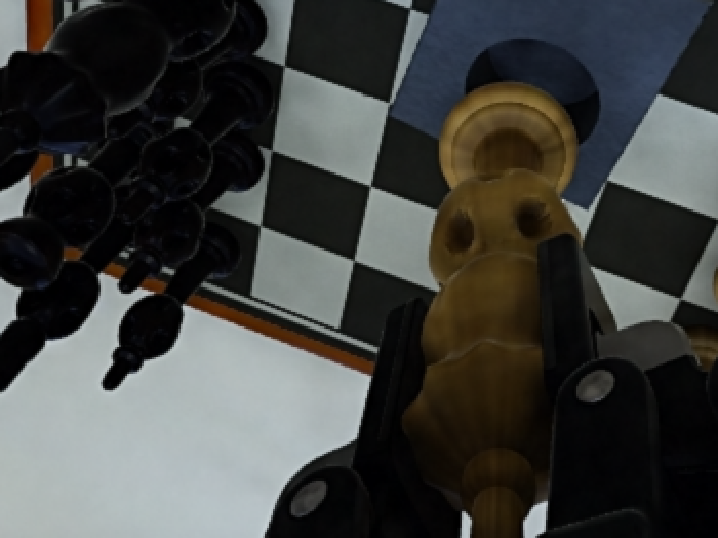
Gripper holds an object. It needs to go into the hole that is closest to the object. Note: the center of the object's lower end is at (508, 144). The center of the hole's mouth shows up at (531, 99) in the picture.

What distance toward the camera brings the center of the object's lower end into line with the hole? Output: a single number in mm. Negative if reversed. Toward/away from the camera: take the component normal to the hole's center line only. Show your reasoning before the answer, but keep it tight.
Leading end at (508, 144), hole at (531, 99)
Gap along the axis ≈ 20.0 mm
Pushed straight in, it lands at (524, 101)
Its miss has a component of 4.2 px away from the camera
Scale that way ≈ 2.96 px/mm
Offset = 4.2 / 2.96 = 1.4 mm
Answer: +1.4
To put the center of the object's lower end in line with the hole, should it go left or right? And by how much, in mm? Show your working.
Leading end at (508, 144), hole at (531, 99)
Gap along the axis ≈ 20.0 mm
Pushed straight in, it lands at (524, 101)
Its miss has a component of 5.4 px left
Scale that way ≈ 3.61 px/mm
Offset = 5.4 / 3.61 = 1.5 mm
Answer: right, 1.5 mm
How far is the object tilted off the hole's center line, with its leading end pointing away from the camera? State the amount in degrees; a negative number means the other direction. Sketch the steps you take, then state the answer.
Leading end at (508, 144)
50 mm back along its center line: (506, 248)
If it were straight, that would be at (452, 291)
The difference has a component of 50.6 px toward the camera
At about 3.6 px/mm, that's 50.6 / 3.6 = 14.1 mm
Its rear end leans asin(14.1 / 50) = 16° that way, so its leading end points away from the camera
Answer: +16
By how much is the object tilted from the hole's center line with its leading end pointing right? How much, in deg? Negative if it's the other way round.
-8
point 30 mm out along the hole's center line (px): (506, 167)
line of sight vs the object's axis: 24°
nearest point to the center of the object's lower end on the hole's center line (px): (515, 142)
